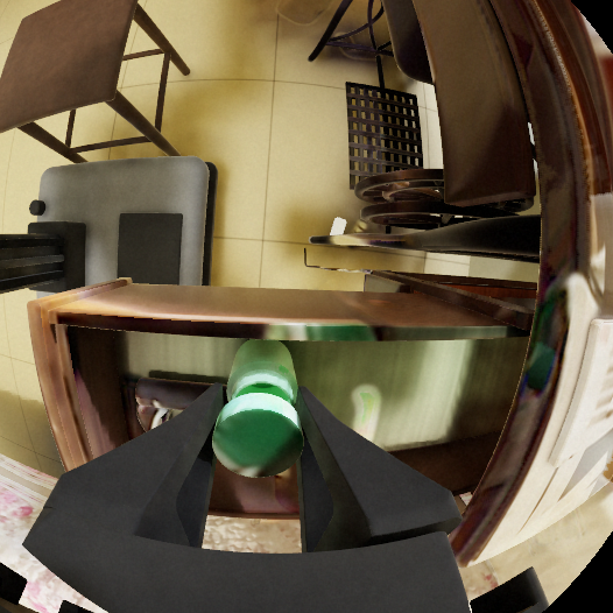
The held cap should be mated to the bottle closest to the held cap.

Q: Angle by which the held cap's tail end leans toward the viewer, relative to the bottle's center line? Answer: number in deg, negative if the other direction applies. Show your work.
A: If it were straight, the held cap would be seen about 35° from end-on
It's seen about 35° from end-on
Its tail end leans 35 - 35 = 0°
=> 0
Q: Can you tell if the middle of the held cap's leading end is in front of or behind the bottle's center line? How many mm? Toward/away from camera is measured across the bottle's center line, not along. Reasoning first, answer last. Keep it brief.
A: Leading end at [258, 428], bottle at [261, 409]
Gap along the axis ≈ 9.4 mm
Pushed straight on, it lands at [259, 414]
Its miss has a component of 4.6 px away from the viewer
Scale that way ≈ 2.2 px/mm
Offset = 4.6 / 2.2 = 2.1 mm
=> Behind, 2.1 mm
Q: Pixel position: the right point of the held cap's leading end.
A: [300, 428]
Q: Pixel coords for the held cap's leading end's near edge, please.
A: [259, 391]
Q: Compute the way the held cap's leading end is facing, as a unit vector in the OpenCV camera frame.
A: [0.03, -0.15, 0.99]
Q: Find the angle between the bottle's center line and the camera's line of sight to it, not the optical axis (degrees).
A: 32°
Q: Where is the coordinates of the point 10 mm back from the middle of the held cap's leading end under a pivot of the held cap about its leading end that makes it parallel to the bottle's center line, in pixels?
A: [257, 445]
